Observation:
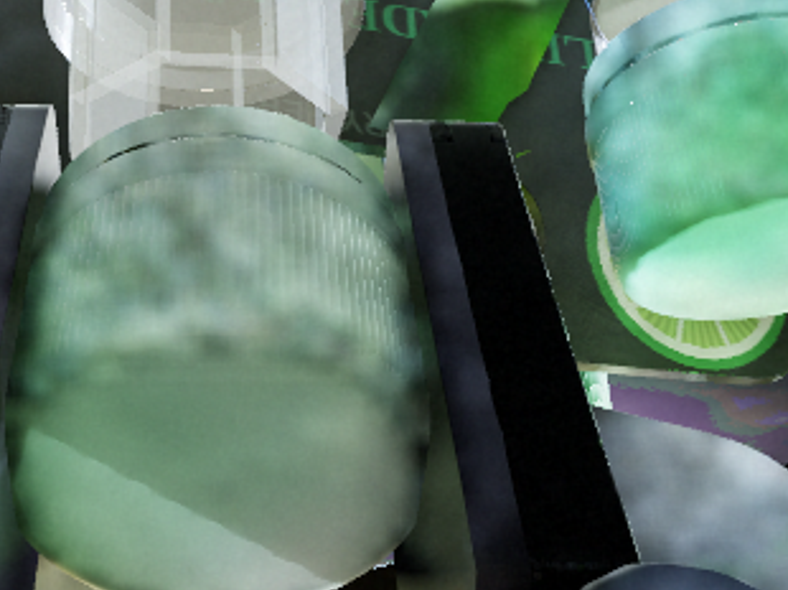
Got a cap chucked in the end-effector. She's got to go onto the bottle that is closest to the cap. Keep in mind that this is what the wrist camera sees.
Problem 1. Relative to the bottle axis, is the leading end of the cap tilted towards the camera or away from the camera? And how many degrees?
away, 24°
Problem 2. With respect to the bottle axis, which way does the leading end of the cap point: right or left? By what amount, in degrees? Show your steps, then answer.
Leading end at (219, 259)
20 mm back along its center line: (217, 488)
If it were straight, that would be at (222, 553)
The difference has a component of 5.4 px left
At about 17.25 px/mm, that's 5.4 / 17.25 = 0.3 mm
Its back end leans asin(0.3 / 20) = 1° that way, so its leading end points right
Final answer: right, 1°
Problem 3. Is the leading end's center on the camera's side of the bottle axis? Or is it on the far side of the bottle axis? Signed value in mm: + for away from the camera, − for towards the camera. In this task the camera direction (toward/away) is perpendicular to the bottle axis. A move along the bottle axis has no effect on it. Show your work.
Leading end at (219, 259), bottle at (205, 134)
Gap along the axis ≈ 9.9 mm
Pushed straight on, it lands at (217, 137)
Its miss has a component of 2.4 px away from the camera
Scale that way ≈ 7.55 px/mm
Offset = 2.4 / 7.55 = 0.3 mm
Final answer: 0.3
